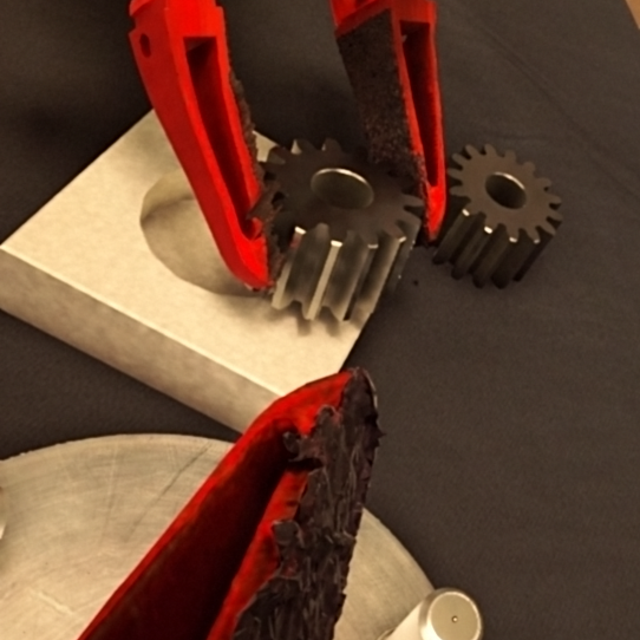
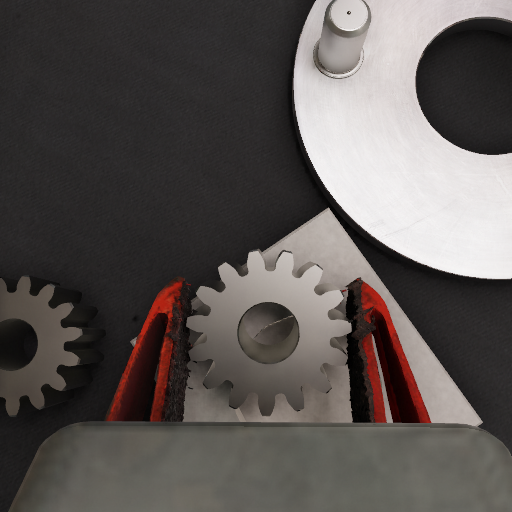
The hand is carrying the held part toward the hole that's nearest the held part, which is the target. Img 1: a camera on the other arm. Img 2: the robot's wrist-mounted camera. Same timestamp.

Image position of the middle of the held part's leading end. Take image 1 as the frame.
[316, 263]
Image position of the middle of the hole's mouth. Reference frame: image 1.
[232, 227]
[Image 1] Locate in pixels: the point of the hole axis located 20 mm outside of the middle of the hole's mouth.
[255, 176]
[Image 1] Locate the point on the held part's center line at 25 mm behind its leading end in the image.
[342, 189]
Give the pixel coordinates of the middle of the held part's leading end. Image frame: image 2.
[269, 319]
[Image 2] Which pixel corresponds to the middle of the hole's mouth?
[307, 389]
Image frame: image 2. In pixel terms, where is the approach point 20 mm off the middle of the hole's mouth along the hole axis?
[312, 396]
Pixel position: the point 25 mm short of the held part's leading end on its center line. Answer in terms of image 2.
[268, 332]
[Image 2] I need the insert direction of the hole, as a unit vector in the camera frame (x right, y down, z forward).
[0.02, 0.15, 0.99]
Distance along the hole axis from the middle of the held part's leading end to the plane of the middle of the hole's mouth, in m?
0.0057 m
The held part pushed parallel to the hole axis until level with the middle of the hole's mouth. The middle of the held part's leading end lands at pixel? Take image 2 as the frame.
[268, 320]
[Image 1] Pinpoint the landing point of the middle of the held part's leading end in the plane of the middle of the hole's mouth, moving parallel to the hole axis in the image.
[309, 276]
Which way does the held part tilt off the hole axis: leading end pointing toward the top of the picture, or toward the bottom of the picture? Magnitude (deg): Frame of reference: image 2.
Up, 10°
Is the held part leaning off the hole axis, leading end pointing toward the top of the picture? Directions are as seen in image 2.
Yes
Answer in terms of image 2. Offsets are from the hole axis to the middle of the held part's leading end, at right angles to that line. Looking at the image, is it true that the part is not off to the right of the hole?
Yes
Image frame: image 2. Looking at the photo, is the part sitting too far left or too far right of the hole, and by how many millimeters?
Too far left, 11.5 mm
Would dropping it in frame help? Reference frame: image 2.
Yes
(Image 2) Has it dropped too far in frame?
No
